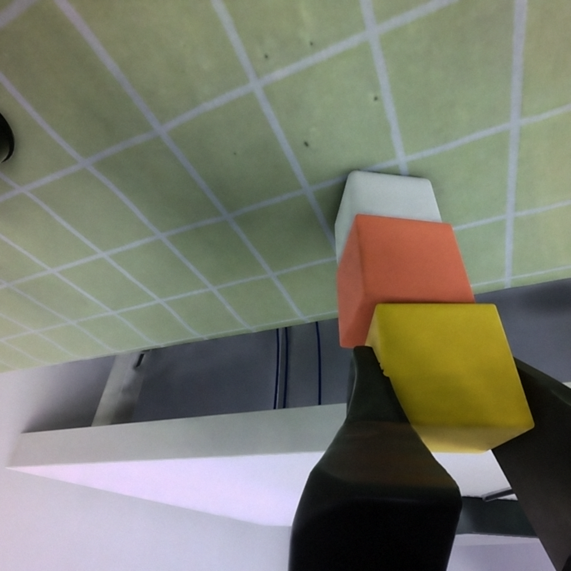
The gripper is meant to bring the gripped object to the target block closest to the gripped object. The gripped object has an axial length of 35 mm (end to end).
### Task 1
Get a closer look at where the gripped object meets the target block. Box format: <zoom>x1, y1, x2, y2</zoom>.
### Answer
<zoom>221, 180, 571, 530</zoom>
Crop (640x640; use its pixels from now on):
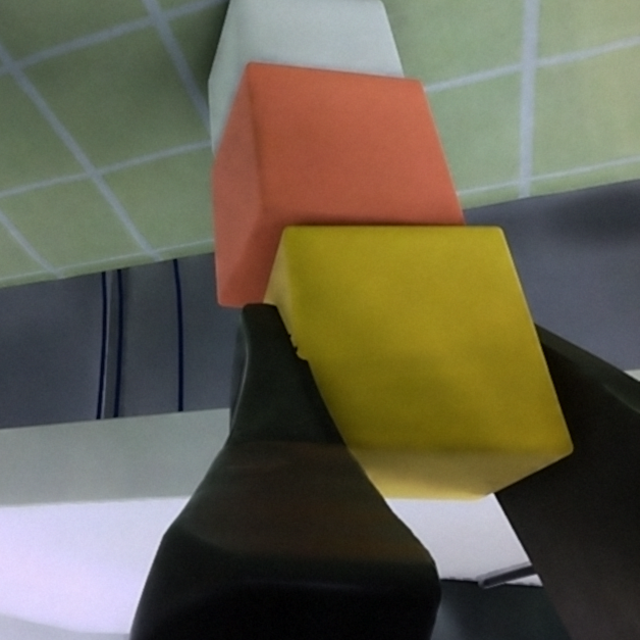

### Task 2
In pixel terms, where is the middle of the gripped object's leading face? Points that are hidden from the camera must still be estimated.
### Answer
[366, 272]

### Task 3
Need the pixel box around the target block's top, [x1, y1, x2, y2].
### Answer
[216, 208, 471, 323]

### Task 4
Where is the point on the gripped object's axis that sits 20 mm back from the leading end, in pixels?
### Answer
[387, 381]

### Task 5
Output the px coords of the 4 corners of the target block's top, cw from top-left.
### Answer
[262, 208], [471, 228], [384, 323], [216, 308]

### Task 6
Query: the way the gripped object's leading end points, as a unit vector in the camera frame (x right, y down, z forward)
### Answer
[0.03, -0.83, 0.56]

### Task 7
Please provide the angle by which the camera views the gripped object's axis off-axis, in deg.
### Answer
63

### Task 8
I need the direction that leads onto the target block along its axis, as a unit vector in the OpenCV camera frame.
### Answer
[0.05, -0.80, 0.60]

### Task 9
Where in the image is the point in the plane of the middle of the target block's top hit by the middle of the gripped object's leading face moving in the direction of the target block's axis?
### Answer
[365, 267]

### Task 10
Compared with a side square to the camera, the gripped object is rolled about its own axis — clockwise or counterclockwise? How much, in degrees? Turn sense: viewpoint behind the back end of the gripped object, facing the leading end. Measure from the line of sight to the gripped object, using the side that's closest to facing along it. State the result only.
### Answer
18° clockwise

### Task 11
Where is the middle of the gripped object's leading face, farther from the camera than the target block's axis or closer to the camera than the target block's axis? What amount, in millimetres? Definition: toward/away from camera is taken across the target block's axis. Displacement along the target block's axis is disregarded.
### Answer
0 mm

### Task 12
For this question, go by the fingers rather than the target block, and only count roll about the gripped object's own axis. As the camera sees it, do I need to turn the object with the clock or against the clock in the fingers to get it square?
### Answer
with

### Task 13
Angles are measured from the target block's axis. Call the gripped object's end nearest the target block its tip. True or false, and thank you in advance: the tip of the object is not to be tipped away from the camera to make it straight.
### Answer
False

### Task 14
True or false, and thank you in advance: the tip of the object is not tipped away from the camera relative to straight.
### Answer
True

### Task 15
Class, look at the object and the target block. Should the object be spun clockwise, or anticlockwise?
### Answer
clockwise

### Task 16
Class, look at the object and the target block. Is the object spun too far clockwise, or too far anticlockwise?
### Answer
anticlockwise
